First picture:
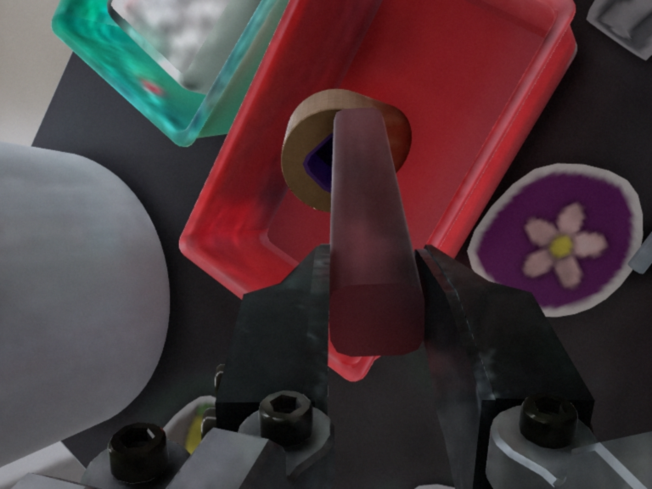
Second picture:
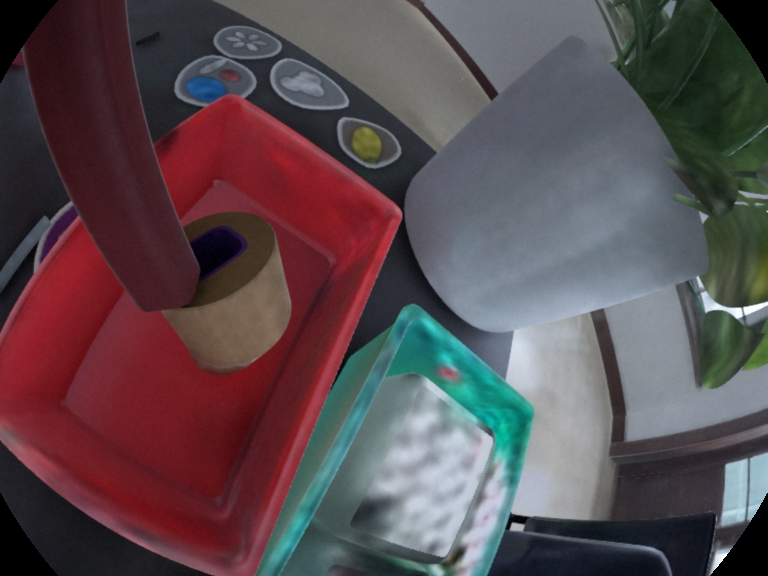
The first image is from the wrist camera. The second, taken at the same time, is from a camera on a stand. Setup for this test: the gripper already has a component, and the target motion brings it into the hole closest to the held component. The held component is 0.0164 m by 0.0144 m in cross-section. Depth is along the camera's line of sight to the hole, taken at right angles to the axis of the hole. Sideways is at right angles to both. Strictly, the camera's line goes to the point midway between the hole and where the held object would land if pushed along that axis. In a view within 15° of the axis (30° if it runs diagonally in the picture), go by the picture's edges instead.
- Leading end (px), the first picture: (358, 129)
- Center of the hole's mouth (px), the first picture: (336, 162)
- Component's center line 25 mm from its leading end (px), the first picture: (361, 151)
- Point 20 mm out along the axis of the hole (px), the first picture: (336, 184)
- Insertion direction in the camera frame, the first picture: [0.02, -0.45, 0.89]
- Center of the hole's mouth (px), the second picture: (207, 251)
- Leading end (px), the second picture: (168, 286)
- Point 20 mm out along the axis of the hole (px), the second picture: (183, 185)
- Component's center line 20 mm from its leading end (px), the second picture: (132, 220)
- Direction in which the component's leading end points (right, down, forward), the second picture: [-0.08, 0.65, 0.75]
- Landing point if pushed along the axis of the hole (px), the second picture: (170, 288)
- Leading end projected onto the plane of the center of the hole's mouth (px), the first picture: (358, 128)
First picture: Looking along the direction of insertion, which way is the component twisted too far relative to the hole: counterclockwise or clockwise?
clockwise
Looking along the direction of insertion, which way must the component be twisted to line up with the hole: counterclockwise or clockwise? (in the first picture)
counterclockwise
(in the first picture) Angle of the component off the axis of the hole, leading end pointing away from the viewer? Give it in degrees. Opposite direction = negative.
2
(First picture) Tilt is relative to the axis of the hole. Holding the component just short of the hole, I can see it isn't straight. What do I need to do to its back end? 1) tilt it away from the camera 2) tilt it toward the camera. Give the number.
1
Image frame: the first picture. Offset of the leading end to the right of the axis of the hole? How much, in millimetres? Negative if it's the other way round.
8.0
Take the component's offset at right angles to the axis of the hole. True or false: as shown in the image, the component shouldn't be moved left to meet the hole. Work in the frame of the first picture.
False
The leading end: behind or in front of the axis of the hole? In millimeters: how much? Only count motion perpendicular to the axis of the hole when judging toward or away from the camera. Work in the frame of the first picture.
11.7 mm in front
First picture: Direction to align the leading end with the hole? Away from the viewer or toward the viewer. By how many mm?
11.7 mm away
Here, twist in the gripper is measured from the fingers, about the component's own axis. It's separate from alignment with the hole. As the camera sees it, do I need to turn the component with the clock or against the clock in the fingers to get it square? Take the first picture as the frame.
with
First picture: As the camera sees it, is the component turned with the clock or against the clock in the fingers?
against
